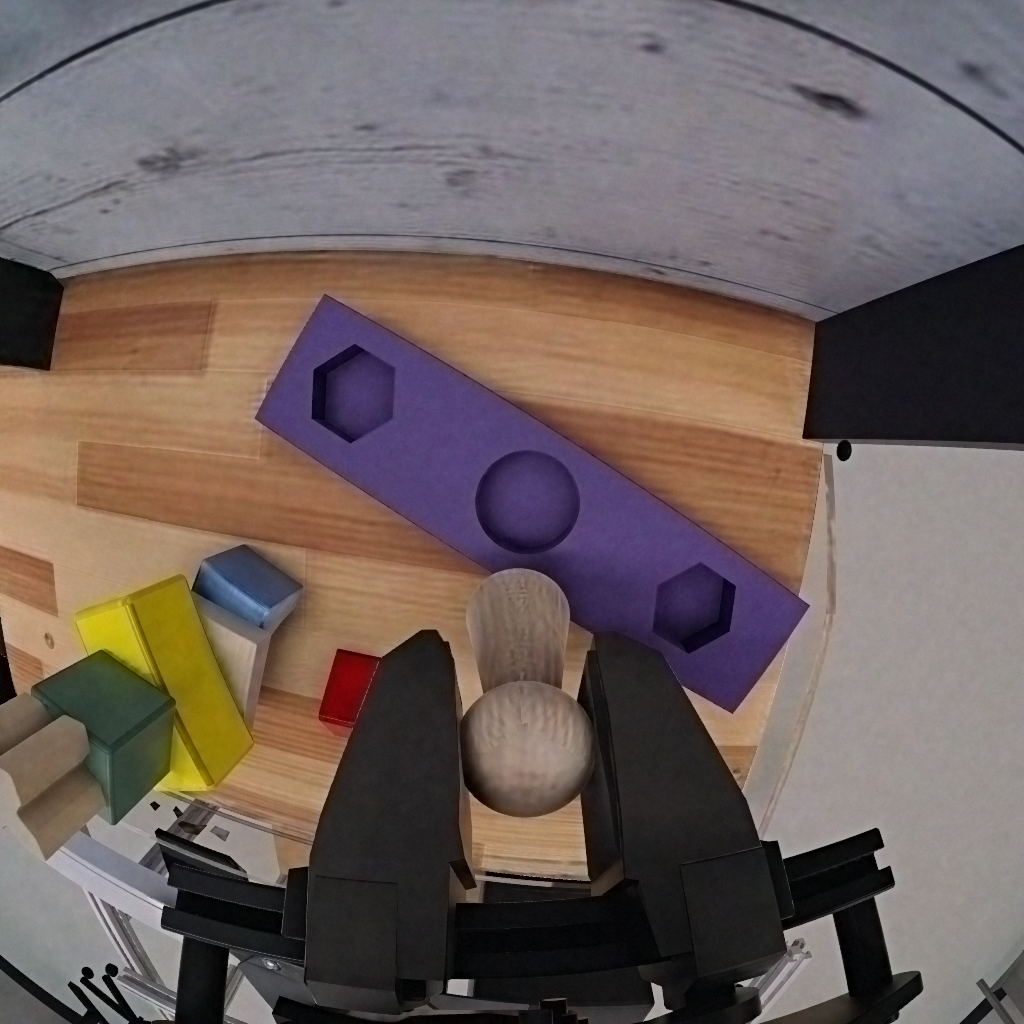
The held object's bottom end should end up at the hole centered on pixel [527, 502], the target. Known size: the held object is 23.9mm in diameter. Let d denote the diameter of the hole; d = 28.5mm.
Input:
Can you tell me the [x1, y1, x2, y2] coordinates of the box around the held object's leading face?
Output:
[466, 567, 569, 661]
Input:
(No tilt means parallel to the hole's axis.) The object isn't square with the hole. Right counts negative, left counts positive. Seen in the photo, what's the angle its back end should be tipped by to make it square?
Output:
2°
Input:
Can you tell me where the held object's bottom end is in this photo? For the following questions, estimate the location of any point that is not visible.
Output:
(517, 616)
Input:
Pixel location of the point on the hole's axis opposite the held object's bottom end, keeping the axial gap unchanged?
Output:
(527, 515)
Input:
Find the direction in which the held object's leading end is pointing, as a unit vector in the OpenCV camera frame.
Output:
[-0.01, -0.19, 0.98]
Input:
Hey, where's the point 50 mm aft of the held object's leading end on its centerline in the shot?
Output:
(525, 748)
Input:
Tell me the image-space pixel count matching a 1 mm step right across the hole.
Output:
3.7
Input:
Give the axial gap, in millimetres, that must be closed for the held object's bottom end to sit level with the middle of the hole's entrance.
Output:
Hard to tell when looking along the axis: about 15 to 30 mm. A side view would settle it.
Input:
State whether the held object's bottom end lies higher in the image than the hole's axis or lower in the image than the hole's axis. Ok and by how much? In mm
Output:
lower, 23.5 mm
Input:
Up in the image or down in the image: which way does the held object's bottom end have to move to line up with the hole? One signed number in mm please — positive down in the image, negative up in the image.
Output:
-23.5
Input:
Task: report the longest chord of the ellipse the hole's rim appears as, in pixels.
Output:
105 px
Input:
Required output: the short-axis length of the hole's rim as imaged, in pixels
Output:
103 px
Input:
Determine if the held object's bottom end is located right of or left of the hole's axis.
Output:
left
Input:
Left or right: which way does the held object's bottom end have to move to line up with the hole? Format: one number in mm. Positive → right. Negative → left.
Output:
2.0
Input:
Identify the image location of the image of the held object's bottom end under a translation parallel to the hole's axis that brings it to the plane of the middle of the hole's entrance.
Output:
(519, 586)
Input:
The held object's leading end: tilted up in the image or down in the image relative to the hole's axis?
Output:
up
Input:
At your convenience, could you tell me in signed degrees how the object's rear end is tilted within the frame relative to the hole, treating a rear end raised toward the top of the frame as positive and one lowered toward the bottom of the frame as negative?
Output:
-4°
